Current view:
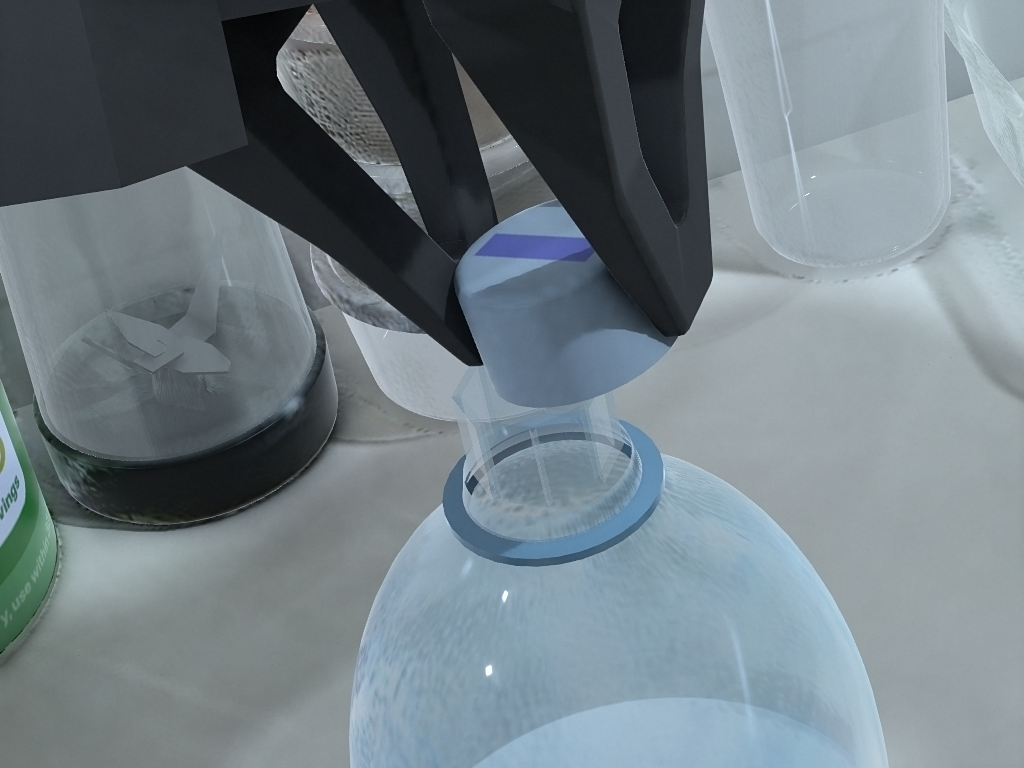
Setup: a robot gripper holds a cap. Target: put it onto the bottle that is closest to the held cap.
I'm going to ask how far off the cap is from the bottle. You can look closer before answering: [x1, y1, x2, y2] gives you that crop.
[370, 170, 880, 680]
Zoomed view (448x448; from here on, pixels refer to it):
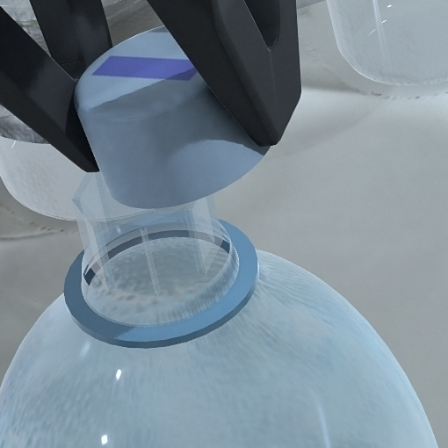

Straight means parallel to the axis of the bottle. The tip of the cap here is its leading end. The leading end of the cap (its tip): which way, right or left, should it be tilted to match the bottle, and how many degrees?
Left, 9°

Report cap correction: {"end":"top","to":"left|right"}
{"end":"top","to":"right"}

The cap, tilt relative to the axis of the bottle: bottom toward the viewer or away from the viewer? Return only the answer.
Toward

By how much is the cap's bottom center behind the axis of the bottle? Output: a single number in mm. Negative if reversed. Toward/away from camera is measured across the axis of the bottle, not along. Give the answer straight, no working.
-3.8

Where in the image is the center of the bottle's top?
(140, 187)

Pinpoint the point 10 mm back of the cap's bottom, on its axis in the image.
(168, 104)

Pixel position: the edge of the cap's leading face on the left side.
(106, 186)

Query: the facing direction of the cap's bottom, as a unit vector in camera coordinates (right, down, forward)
[0.34, 0.81, 0.48]

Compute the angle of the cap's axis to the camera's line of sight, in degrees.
62

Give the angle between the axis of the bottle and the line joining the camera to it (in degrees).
53

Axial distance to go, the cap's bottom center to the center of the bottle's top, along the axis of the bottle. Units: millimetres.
7.0 mm

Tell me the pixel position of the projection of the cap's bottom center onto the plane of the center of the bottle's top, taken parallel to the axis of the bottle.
(197, 189)

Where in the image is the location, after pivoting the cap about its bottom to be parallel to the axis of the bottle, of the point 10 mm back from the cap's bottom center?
(179, 106)
